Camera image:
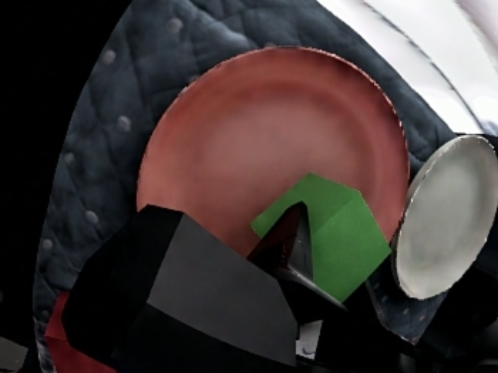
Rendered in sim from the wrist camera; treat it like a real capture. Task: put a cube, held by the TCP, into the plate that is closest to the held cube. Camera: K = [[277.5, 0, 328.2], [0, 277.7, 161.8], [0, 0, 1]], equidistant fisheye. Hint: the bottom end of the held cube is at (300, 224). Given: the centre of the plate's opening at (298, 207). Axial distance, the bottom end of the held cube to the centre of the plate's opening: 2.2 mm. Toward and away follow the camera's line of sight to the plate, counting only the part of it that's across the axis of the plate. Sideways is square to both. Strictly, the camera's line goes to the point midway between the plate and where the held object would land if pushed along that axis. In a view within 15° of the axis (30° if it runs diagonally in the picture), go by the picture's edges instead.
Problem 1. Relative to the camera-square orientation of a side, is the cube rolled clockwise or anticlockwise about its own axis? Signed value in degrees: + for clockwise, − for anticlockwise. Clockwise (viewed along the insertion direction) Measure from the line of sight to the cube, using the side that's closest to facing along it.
13
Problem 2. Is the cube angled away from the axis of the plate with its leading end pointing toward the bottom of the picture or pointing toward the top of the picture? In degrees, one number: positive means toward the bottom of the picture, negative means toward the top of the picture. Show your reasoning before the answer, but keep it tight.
Leading end at (300, 224)
30 mm back along its center line: (324, 242)
If it were straight, that would be at (322, 245)
The difference has a component of 3.6 px toward the top of the picture
At about 1.78 px/mm, that's 3.6 / 1.78 = 2.0 mm
Its back end leans asin(2.0 / 30) = 4° that way, so its leading end points toward the bottom of the picture
Answer: 4
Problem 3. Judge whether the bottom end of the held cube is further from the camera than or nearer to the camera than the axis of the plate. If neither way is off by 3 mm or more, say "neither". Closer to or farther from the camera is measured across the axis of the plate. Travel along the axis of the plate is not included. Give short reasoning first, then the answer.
Leading end at (300, 224), plate at (298, 207)
Gap along the axis ≈ 2.2 mm
Pushed straight in, it lands at (298, 223)
Its miss has a component of 11.2 px further from the camera
Scale that way ≈ 1.29 px/mm
Offset = 11.2 / 1.29 = 8.7 mm
Answer: Further
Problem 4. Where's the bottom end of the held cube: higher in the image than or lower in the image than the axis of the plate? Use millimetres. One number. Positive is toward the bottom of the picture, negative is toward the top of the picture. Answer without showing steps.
7.7
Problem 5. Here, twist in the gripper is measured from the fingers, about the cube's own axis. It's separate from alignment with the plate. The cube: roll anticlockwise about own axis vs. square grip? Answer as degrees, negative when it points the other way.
-9
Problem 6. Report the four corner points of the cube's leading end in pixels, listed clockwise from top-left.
(248, 224), (309, 171), (343, 224), (292, 272)
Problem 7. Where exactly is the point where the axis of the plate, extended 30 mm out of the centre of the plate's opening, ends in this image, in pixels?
(321, 225)
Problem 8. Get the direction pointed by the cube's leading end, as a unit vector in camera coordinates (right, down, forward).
[-0.54, -0.16, 0.83]
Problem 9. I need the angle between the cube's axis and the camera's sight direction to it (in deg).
35°
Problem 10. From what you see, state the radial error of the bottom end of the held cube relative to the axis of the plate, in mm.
11.6 mm
